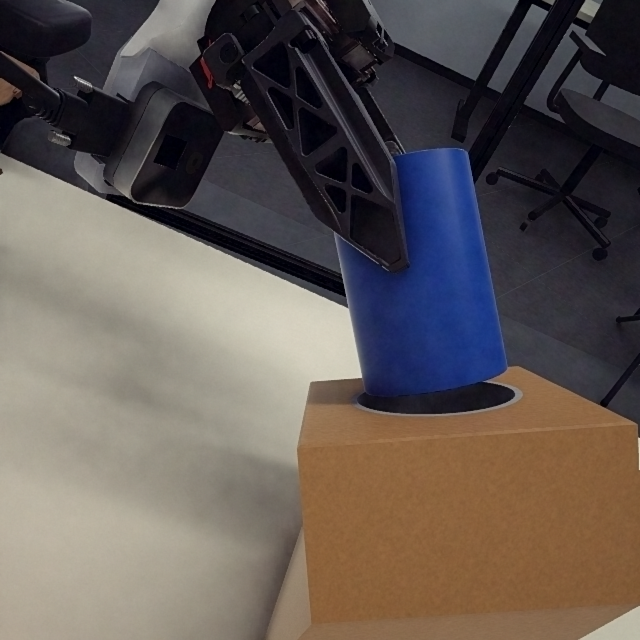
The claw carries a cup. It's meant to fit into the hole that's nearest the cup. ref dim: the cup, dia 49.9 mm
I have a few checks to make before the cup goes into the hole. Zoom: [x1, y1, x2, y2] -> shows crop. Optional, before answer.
[260, 130, 620, 490]
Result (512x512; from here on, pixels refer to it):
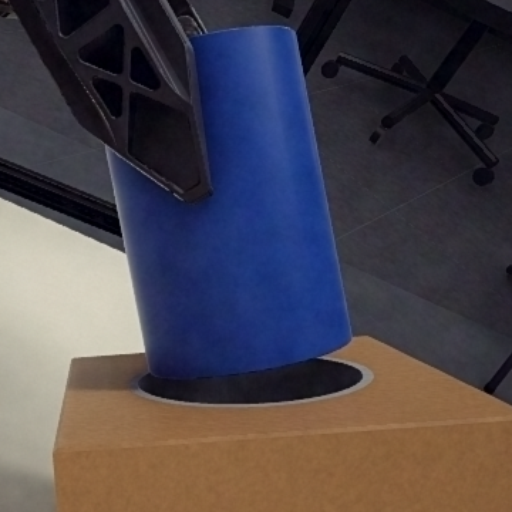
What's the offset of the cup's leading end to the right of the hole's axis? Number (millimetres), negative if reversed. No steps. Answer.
1
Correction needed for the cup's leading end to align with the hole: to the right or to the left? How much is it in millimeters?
Left, 1 mm
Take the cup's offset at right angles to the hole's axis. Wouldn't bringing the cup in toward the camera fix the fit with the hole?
Yes
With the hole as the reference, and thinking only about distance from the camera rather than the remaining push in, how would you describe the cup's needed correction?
Closer to the camera
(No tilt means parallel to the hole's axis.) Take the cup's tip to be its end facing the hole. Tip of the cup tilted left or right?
Right
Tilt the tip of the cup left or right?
Left
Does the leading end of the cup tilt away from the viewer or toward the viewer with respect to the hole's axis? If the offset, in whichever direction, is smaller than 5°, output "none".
none
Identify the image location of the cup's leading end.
(248, 353)
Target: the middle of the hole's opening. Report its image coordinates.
(247, 376)
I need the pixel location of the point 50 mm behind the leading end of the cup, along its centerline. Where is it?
(210, 155)
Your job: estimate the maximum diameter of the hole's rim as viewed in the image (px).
225 px
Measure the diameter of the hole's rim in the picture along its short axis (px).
48 px
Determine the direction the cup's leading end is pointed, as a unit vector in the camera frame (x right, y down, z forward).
[0.19, 0.98, 0.03]
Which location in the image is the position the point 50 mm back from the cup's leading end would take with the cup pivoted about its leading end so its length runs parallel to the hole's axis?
(235, 151)
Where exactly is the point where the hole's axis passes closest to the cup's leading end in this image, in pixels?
(246, 356)
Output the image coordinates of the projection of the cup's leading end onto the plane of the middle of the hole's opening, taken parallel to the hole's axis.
(249, 374)
